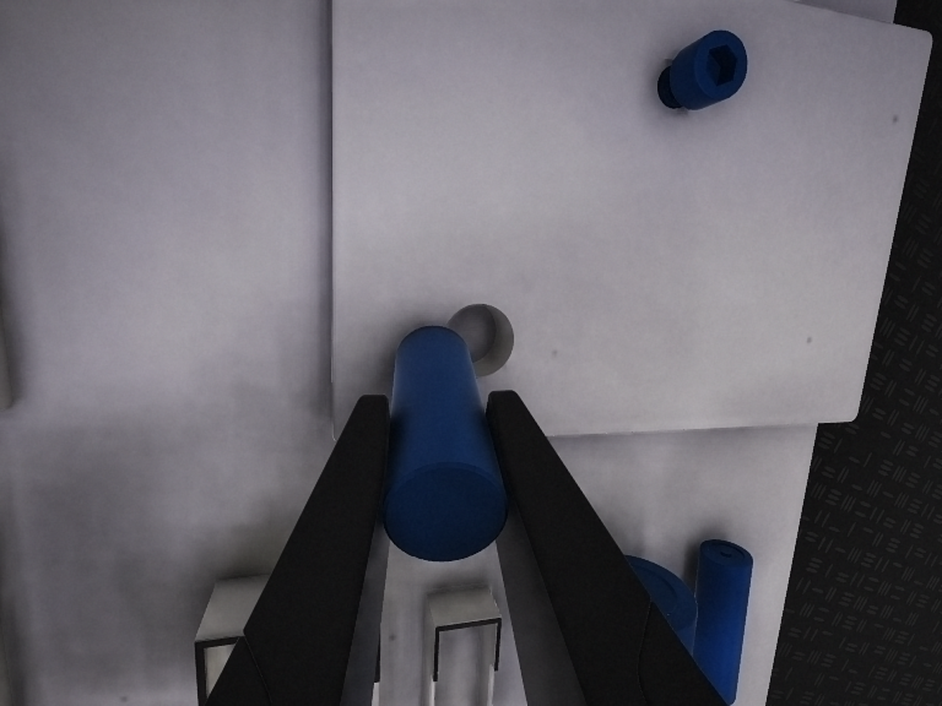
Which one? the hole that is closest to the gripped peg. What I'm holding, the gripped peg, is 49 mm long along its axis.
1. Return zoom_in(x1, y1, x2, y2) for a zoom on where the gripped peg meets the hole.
zoom_in(240, 170, 590, 520)
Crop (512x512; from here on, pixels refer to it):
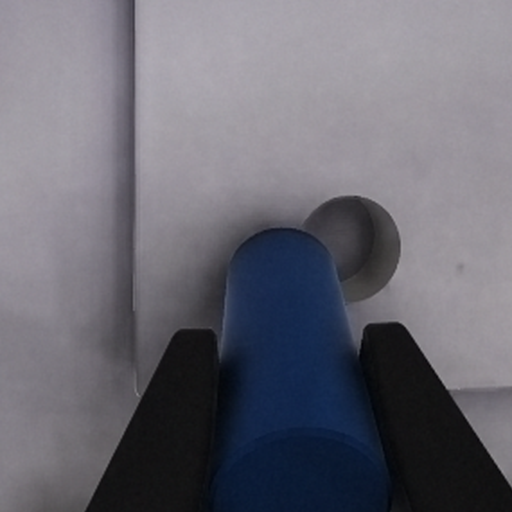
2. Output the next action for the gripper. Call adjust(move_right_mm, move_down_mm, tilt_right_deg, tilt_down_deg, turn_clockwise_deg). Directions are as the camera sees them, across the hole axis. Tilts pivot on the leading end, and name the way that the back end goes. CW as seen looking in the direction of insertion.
adjust(11.2, -2.9, 8, -12, 0)
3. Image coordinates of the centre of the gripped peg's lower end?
(282,277)
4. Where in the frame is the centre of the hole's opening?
(349,250)
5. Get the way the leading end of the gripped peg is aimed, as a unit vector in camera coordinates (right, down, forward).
[-0.10, -0.39, 0.91]
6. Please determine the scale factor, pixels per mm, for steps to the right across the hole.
6.2
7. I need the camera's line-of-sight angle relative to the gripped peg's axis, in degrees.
24°
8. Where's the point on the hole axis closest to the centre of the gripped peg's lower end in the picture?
(355,254)
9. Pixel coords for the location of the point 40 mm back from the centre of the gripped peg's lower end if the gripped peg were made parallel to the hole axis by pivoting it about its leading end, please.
(357,362)
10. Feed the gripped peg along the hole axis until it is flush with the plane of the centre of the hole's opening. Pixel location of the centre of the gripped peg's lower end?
(278,272)
